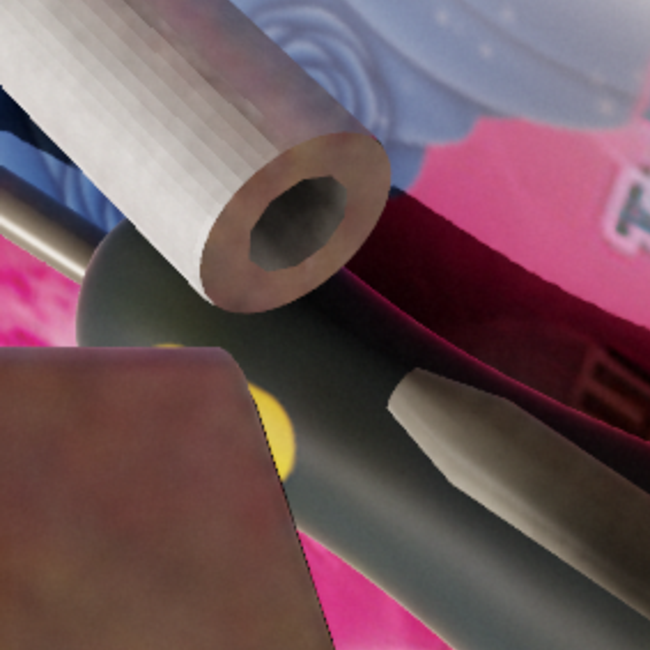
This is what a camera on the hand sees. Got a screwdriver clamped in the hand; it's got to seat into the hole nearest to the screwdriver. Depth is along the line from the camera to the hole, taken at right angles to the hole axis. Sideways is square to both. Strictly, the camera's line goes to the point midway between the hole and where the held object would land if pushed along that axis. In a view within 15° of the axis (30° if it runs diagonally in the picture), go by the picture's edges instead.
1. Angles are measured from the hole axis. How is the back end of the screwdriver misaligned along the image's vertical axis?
Tilted up
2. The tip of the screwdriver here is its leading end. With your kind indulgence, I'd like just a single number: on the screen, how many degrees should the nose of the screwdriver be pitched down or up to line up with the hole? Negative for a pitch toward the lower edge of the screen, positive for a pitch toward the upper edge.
+10°
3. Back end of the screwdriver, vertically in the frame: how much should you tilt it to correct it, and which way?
10°, down
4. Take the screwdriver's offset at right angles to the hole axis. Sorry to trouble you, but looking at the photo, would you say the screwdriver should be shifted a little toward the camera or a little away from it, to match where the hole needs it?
away
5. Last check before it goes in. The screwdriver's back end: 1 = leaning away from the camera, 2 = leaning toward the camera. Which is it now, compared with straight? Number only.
1
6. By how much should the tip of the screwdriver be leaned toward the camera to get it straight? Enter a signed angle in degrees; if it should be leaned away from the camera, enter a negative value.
-12°
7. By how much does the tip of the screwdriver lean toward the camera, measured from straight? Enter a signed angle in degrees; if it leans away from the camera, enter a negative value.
12°
